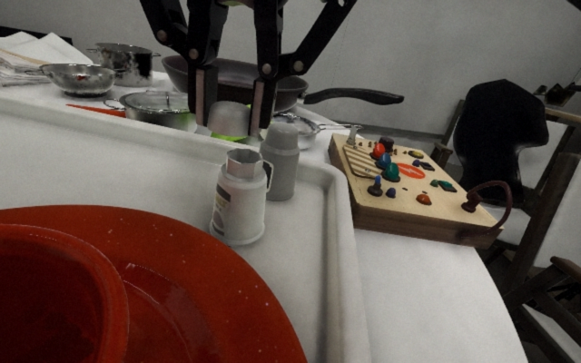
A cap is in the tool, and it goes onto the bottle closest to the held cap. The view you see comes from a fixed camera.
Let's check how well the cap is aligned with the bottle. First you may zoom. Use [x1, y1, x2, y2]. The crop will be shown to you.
[160, 90, 280, 210]
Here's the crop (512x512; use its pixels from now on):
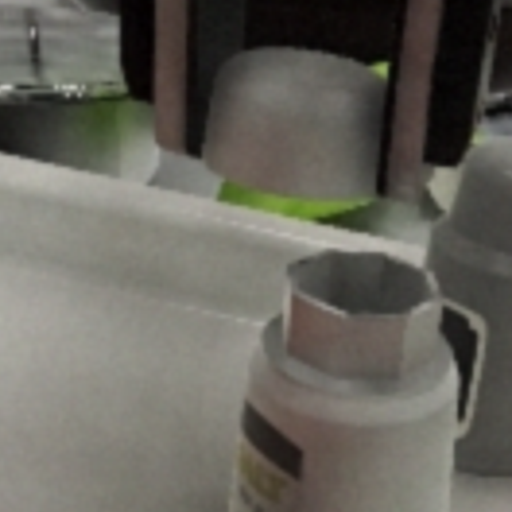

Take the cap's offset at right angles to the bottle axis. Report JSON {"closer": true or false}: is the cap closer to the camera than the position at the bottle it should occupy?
{"closer": false}

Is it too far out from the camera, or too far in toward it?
Too far out from the camera, 12.6 mm.

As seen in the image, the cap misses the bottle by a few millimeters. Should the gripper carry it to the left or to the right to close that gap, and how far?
To the right, 11.8 mm

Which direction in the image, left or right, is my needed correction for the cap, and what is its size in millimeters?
Right, 11.8 mm
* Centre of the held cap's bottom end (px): [303, 165]
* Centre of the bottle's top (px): [365, 282]
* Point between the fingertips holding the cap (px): [306, 161]
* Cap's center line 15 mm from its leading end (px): [310, 75]
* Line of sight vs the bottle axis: 64°
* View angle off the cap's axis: 71°
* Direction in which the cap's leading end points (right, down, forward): [-0.19, 0.86, 0.48]
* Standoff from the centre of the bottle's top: 14.2 mm
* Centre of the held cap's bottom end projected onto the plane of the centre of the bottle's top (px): [297, 243]
